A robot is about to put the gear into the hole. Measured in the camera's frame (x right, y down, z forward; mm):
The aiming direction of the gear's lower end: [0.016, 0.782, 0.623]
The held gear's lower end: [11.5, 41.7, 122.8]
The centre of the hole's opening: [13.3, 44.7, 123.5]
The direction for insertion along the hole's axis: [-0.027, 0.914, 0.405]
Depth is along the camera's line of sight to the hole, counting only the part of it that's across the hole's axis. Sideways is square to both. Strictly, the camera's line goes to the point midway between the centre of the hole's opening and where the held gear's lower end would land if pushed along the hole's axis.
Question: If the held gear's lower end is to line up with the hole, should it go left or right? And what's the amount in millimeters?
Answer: right, 1.9 mm

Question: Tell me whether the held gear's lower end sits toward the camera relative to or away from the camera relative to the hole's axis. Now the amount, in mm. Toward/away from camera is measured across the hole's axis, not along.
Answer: away, 0.3 mm

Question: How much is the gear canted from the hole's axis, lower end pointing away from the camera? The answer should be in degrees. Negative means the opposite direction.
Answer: 15
